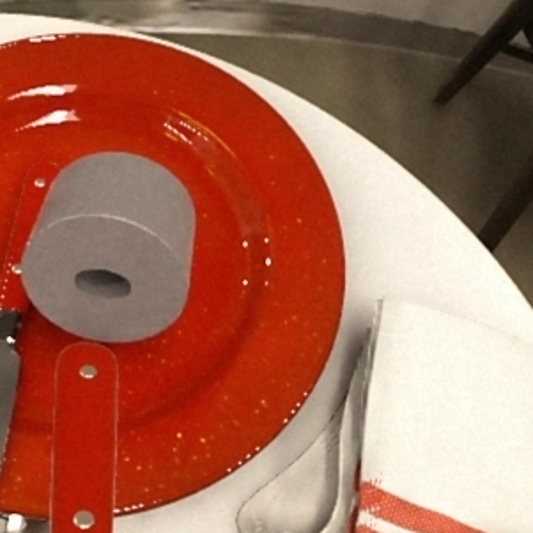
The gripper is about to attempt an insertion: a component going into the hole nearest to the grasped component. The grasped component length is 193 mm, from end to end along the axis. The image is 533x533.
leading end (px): (87, 347)
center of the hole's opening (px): (102, 284)
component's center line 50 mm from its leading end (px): (83, 474)
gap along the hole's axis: 35 mm
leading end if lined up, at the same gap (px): (84, 356)
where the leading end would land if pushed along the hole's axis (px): (105, 275)
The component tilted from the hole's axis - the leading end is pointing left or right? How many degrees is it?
left, 8°
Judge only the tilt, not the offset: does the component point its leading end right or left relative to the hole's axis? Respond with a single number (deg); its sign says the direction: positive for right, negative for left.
-8
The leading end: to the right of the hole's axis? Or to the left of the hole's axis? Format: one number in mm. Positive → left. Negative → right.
0
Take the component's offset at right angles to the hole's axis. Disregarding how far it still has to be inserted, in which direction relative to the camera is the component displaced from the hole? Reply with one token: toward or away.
toward
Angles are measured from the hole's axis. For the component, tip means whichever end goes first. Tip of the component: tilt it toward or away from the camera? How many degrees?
Toward, 7°
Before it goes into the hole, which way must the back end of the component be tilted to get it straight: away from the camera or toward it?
The back end must be tilted 7° away from the camera.
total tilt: 11°
